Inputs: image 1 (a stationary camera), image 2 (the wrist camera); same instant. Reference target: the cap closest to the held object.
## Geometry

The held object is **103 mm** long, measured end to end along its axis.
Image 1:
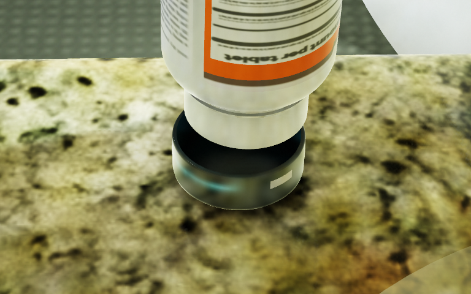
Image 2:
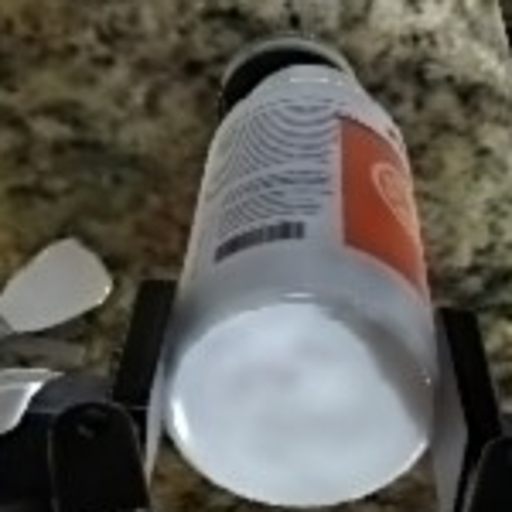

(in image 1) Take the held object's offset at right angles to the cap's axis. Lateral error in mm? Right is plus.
1.9 mm

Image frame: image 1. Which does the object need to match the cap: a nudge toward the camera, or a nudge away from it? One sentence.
It needs a nudge toward the camera.

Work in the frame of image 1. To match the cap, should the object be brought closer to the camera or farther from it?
Closer
